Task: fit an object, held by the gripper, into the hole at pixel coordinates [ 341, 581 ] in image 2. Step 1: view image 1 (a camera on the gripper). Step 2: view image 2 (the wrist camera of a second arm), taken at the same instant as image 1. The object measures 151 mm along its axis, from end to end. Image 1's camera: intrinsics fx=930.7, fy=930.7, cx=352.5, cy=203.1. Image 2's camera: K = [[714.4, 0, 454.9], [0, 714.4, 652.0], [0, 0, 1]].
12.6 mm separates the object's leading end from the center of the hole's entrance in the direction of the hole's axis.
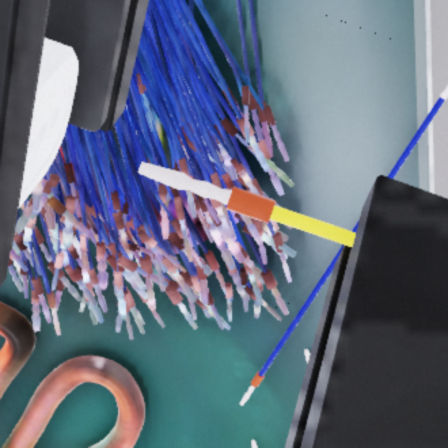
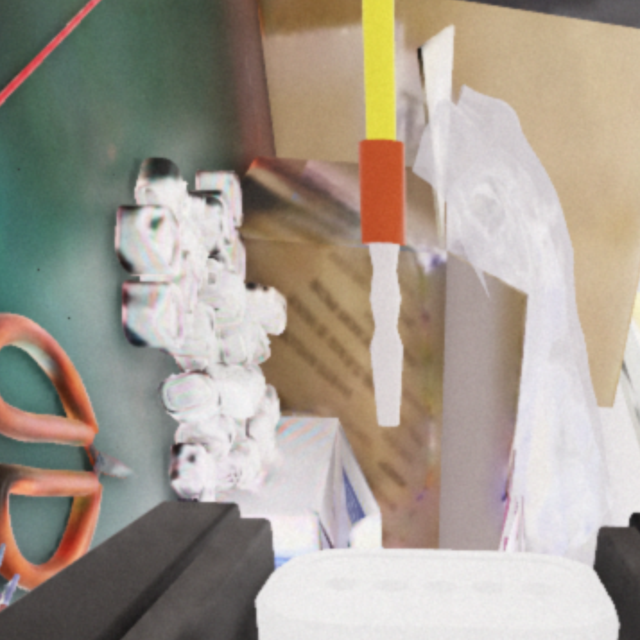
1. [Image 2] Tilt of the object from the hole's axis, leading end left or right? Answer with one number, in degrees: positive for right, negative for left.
1

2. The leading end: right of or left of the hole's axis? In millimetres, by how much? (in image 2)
right, 4.0 mm
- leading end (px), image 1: [140, 167]
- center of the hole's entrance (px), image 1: [57, 117]
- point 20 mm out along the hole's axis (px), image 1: [204, 168]
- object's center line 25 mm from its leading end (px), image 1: [325, 230]
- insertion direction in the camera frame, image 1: [-0.94, -0.33, -0.09]
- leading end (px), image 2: [388, 424]
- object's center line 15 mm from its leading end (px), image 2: [382, 191]
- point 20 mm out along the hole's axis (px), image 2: [330, 315]
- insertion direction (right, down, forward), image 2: [-0.03, 0.90, 0.44]
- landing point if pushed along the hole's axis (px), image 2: [390, 580]
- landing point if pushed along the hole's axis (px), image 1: [44, 134]

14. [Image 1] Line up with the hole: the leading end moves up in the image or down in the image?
up

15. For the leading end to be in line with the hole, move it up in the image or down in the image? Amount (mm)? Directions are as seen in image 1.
up, 2.6 mm
